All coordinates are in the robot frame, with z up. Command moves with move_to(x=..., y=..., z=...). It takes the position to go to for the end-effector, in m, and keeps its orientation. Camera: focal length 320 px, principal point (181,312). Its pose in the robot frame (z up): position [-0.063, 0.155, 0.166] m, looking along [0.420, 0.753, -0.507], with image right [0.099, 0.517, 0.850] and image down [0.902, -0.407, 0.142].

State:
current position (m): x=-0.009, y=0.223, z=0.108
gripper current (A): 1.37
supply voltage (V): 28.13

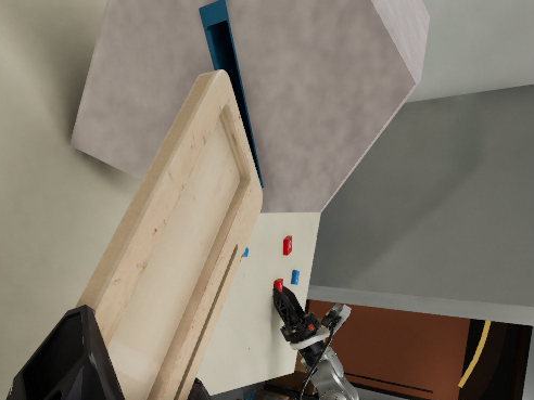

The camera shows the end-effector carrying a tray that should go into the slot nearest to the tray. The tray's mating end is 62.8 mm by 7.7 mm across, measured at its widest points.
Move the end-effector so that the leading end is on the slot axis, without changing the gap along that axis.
move_to(x=-0.012, y=0.221, z=0.103)
